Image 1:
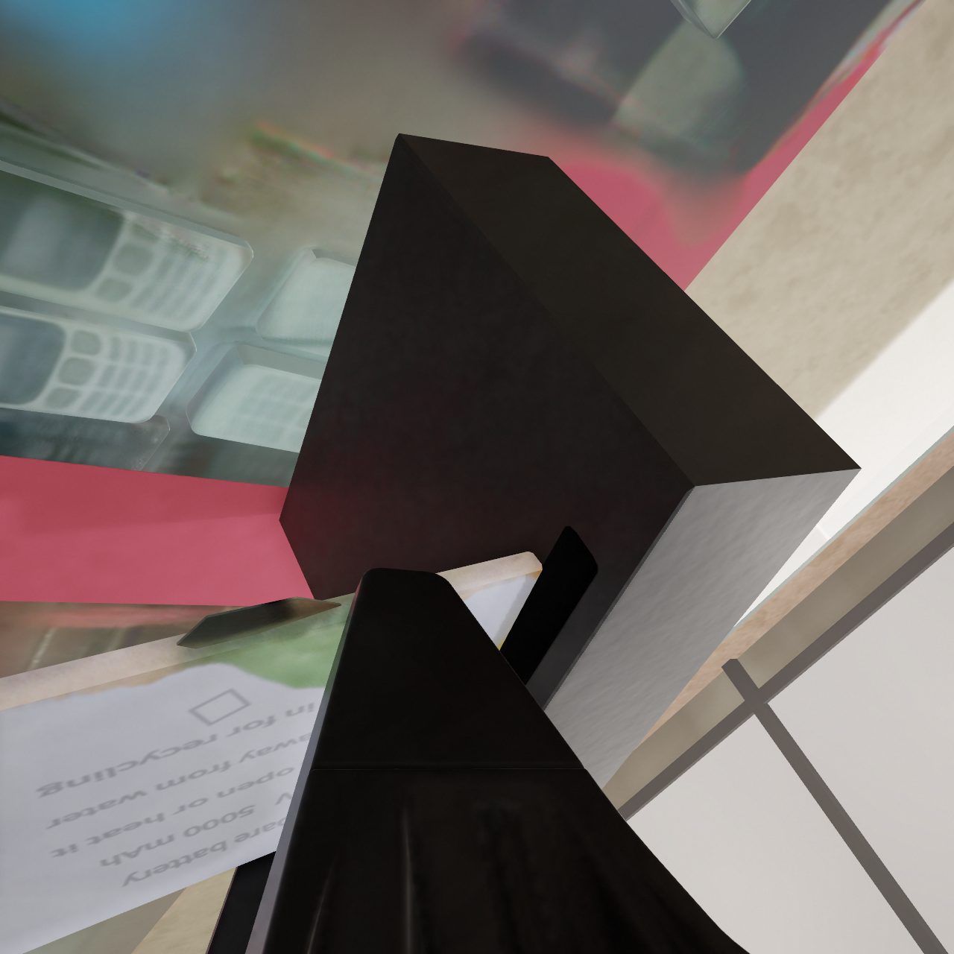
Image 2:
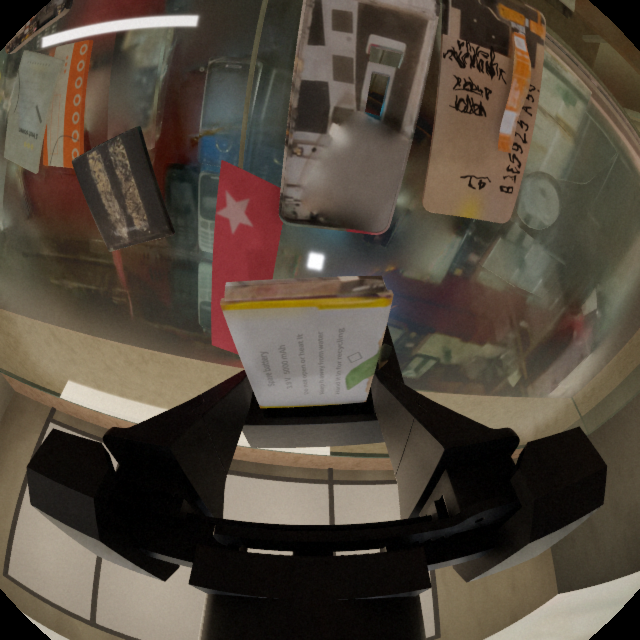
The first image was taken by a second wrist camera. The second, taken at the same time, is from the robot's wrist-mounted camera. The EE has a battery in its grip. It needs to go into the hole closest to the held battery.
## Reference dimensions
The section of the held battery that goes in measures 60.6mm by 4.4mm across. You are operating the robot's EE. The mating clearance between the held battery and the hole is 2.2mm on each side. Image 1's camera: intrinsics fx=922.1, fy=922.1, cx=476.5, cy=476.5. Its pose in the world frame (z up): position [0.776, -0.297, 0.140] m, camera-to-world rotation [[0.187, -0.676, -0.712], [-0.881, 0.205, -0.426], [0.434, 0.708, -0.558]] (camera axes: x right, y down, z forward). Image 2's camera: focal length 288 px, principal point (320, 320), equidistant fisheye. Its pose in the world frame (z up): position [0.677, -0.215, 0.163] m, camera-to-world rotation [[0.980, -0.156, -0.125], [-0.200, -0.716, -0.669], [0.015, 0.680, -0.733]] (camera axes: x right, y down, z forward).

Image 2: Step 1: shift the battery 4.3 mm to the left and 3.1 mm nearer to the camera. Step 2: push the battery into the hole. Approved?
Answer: Not yet. That move goes the wrong way. Swing the battery's tail end 5° further from the camera, pivoting on its leading end. Move the battery 4.3 mm to the right and 3.1 mm nearer to the camera. Then slide it straight in.

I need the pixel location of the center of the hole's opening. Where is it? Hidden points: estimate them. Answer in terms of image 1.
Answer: (500, 682)

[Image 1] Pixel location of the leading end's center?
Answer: (473, 683)

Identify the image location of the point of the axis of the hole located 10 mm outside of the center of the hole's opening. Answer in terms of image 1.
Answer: (447, 694)

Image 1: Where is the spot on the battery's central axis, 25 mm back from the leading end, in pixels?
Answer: (339, 728)

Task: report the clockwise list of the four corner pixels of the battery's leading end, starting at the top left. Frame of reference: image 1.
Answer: (531, 551), (547, 573), (427, 789), (416, 770)

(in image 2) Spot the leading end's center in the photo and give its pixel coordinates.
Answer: (312, 403)

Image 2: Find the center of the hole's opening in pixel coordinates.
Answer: (320, 409)

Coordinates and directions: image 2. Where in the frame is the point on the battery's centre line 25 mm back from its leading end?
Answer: (311, 381)

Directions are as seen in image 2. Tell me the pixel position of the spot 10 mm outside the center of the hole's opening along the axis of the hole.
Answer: (320, 400)

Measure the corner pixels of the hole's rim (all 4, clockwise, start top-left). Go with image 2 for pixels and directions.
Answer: (264, 404), (376, 399), (378, 412), (263, 417)

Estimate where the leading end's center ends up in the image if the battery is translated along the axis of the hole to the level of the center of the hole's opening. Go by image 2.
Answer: (313, 405)

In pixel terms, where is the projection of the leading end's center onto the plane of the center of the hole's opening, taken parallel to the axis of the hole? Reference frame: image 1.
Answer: (482, 681)
